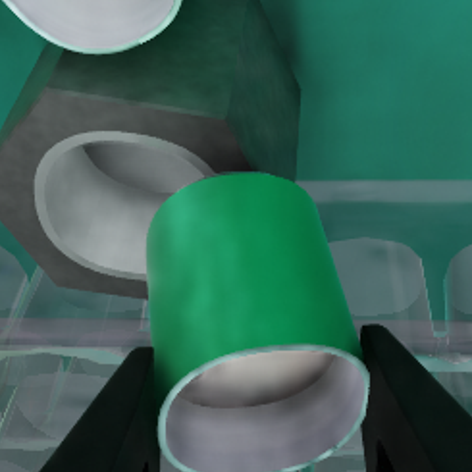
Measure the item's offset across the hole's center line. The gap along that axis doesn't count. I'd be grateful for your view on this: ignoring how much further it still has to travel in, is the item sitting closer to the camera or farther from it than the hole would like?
closer
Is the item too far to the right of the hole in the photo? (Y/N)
Y
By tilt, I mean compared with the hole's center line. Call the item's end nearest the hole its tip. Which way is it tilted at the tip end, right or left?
left
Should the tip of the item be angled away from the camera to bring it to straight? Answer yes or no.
no
